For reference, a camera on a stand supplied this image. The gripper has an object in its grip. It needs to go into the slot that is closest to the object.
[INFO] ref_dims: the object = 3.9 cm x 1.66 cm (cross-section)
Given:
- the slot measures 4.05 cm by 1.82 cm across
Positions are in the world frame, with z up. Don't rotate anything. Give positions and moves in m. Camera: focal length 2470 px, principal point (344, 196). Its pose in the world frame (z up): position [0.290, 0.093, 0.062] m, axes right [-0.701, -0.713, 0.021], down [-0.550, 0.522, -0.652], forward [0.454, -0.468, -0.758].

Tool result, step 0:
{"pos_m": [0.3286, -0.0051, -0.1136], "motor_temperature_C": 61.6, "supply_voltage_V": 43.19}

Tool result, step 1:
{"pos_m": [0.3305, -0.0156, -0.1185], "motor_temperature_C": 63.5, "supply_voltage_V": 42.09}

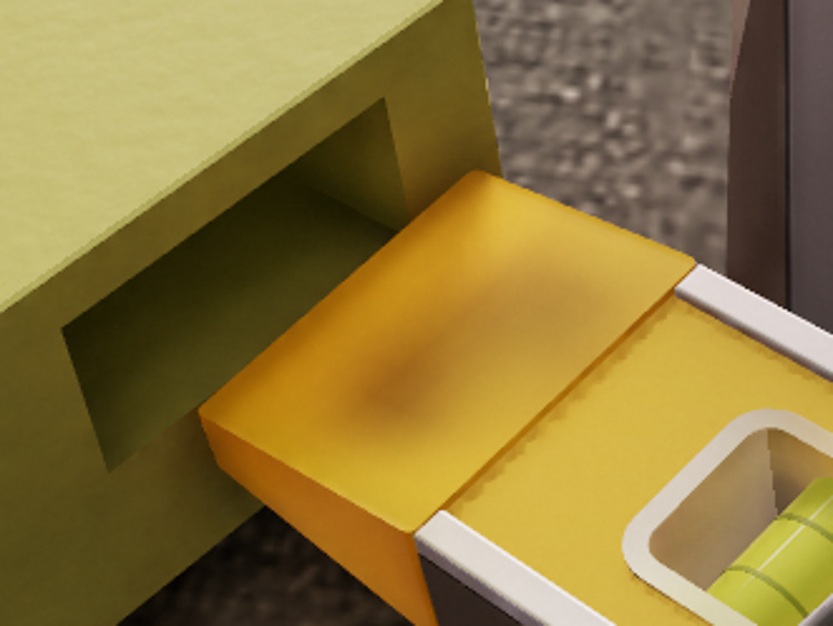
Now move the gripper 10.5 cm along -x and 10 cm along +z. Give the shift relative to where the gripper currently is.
[-0.1050, 0.0000, 0.1000]

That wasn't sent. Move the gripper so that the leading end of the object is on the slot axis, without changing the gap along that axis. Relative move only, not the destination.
[0.0029, 0.0098, 0.0102]
